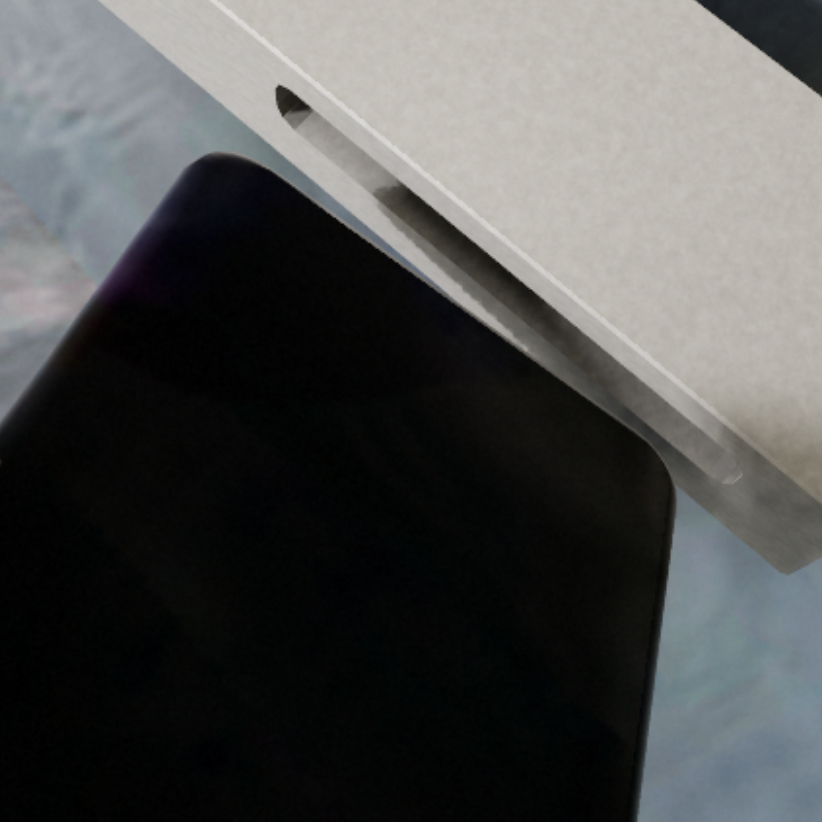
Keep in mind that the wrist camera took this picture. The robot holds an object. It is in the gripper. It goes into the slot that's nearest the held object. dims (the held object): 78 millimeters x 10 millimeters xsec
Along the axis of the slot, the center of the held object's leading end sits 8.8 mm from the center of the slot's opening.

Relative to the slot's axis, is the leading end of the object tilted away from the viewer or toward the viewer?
Away

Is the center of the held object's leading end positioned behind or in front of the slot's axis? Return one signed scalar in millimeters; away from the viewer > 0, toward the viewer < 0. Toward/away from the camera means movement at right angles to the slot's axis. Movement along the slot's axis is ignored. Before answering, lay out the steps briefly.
Leading end at (441, 317), slot at (497, 281)
Gap along the axis ≈ 8.8 mm
Pushed straight in, it lands at (483, 270)
Its miss has a component of 1.3 px away from the viewer
Scale that way ≈ 2.18 px/mm
Offset = 1.3 / 2.18 = 0.6 mm
Answer: 0.6

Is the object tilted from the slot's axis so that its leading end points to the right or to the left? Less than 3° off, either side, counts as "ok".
Left

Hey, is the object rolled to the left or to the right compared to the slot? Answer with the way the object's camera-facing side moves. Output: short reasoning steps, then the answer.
Across its leading end, its midline runs from (226, 163) to (645, 462)
Matched to the slot, that would run from (201, 210) to (678, 422)
So it's rolled about 14° to the right
Answer: Right
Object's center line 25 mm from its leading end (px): (397, 433)
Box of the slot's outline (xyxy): [273, 76, 749, 489]
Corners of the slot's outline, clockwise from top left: (273, 76), (749, 469), (725, 489), (277, 116)
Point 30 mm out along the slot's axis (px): (348, 446)
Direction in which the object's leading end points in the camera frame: [0.20, -0.49, 0.85]
